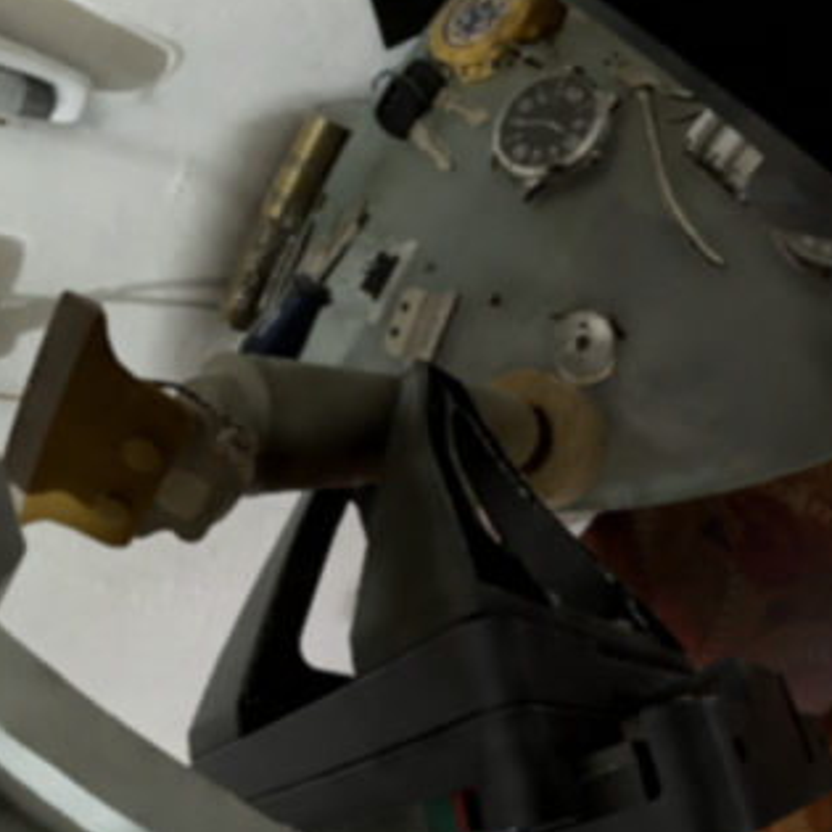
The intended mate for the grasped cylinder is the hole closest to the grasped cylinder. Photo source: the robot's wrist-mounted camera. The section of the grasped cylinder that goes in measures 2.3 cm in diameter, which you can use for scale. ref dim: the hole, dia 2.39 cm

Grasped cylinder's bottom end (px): (509, 431)
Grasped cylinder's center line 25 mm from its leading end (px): (469, 430)
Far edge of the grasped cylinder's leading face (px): (481, 427)
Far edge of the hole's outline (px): (485, 432)
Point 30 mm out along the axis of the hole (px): (456, 428)
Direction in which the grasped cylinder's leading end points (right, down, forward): [0.45, -0.07, 0.89]
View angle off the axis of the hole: 32°
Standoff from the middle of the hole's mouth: 2 mm
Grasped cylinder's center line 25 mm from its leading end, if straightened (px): (459, 422)
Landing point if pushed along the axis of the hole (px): (514, 432)
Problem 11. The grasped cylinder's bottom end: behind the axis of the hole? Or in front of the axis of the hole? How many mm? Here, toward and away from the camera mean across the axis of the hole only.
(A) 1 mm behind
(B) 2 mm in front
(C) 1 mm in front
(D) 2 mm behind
D
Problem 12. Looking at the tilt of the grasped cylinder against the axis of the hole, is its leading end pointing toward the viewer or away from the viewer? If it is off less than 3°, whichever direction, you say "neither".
Away
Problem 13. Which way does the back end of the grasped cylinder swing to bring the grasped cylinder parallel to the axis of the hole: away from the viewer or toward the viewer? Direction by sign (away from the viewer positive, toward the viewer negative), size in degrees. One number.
8
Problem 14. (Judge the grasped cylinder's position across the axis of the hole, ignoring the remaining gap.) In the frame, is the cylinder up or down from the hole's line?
It's up from the line in the frame.
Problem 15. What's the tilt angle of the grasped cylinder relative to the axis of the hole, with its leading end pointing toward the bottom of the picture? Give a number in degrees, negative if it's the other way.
-4
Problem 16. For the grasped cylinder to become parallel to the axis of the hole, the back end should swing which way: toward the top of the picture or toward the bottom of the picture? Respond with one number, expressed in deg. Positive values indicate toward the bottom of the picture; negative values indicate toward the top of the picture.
-4
